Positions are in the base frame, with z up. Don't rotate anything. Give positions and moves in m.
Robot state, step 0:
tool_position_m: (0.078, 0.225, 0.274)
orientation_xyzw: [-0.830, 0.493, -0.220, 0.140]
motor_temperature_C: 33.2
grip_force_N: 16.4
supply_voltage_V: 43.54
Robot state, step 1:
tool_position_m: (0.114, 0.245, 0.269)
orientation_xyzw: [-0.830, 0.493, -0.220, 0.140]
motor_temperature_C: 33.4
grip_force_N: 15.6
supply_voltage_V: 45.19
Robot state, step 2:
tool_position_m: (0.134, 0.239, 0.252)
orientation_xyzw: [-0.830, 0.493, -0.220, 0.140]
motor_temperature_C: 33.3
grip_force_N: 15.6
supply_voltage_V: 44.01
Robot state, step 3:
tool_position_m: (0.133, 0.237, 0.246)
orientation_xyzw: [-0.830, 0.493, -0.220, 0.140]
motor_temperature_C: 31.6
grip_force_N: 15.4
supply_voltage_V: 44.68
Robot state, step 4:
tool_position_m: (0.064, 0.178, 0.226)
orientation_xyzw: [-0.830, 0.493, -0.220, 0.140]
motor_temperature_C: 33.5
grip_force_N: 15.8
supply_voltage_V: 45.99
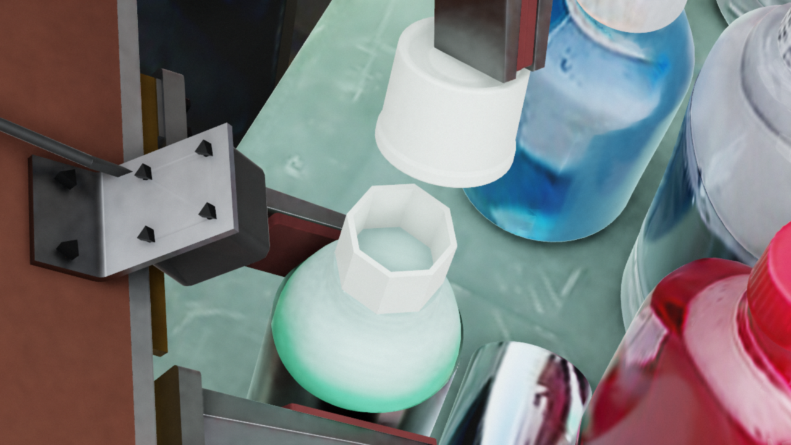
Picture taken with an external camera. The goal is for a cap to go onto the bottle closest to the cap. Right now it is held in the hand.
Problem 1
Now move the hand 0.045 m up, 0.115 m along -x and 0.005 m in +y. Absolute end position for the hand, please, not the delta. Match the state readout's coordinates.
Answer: (-0.051, 0.183, 0.271)

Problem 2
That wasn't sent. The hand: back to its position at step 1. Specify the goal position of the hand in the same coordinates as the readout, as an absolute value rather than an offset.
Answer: (0.114, 0.245, 0.269)
